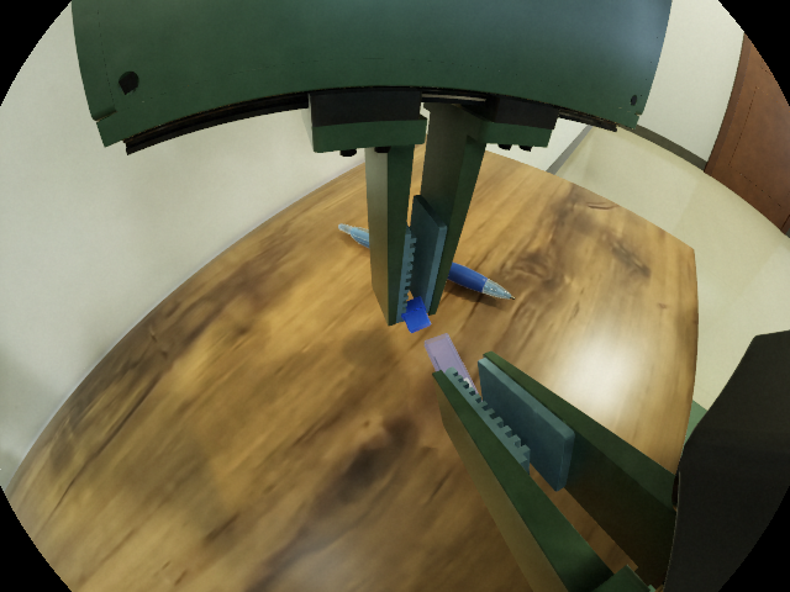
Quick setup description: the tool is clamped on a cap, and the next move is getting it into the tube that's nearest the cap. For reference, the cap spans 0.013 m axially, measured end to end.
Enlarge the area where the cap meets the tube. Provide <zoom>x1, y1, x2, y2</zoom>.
<zoom>350, 270, 480, 400</zoom>
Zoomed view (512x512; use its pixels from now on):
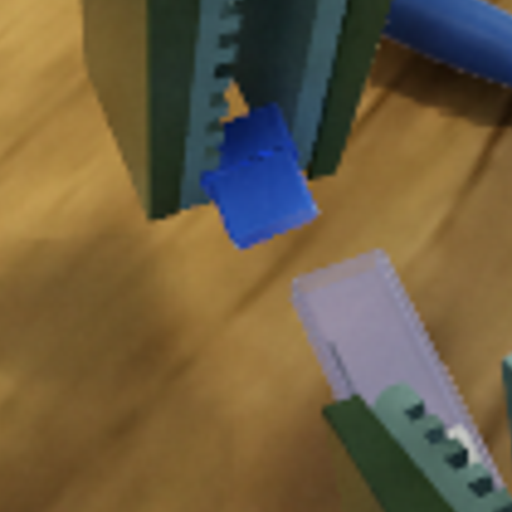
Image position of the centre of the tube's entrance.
(336, 274)
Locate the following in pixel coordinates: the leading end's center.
(275, 229)
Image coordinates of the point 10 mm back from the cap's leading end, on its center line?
(241, 149)
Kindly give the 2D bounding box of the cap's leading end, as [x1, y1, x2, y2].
[230, 203, 320, 253]
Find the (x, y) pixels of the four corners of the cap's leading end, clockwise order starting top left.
(230, 241), (315, 203), (320, 217), (237, 253)
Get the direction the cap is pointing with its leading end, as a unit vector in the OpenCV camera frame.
[0.32, 0.78, -0.53]
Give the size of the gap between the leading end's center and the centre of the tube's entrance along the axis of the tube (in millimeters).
3 mm
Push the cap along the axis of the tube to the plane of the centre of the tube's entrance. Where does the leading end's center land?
(287, 254)
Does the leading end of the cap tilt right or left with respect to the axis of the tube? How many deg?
left, 1.9 degrees
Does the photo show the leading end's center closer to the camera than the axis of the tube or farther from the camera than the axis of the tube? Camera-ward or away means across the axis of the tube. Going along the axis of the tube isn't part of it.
closer
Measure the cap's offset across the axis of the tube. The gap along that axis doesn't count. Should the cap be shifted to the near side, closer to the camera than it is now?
No
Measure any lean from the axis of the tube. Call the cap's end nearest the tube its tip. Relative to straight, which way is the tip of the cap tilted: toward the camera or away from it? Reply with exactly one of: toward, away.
away
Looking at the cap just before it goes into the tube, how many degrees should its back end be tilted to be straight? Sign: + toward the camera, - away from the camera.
-5.7°
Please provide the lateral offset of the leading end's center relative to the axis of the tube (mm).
9 mm
